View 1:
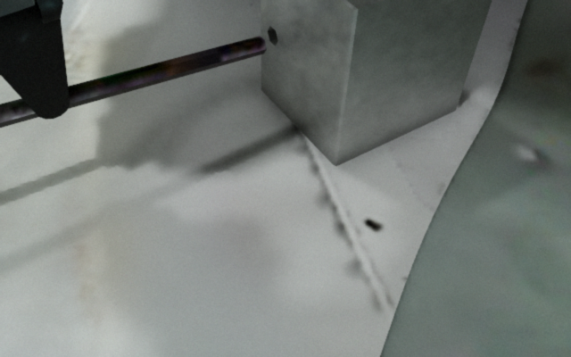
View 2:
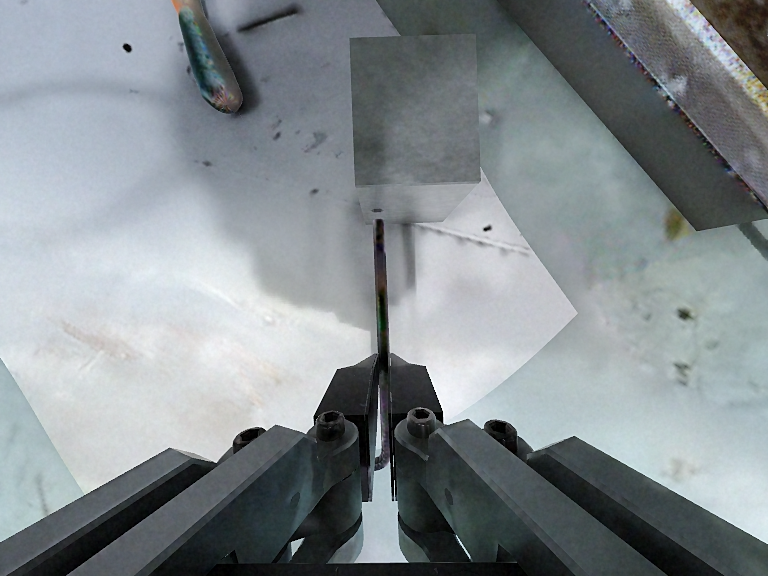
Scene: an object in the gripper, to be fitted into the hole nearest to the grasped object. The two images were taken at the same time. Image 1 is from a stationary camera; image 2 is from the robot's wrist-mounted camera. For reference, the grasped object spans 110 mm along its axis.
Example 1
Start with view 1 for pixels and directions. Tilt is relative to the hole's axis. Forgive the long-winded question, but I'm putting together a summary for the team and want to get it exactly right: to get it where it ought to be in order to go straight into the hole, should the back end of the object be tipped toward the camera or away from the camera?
Away

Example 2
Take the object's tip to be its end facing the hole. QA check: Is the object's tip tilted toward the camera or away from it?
The tip is tilted 3° away from the camera.

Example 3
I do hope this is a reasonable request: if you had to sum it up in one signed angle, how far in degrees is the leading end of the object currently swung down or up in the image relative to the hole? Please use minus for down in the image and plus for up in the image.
-3°

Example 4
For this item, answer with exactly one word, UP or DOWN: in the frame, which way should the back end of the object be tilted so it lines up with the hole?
DOWN

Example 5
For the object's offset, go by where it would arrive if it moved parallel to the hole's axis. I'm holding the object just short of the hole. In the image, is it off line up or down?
down

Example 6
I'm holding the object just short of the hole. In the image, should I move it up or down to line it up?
up

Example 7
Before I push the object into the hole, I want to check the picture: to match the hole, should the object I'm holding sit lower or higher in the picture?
higher
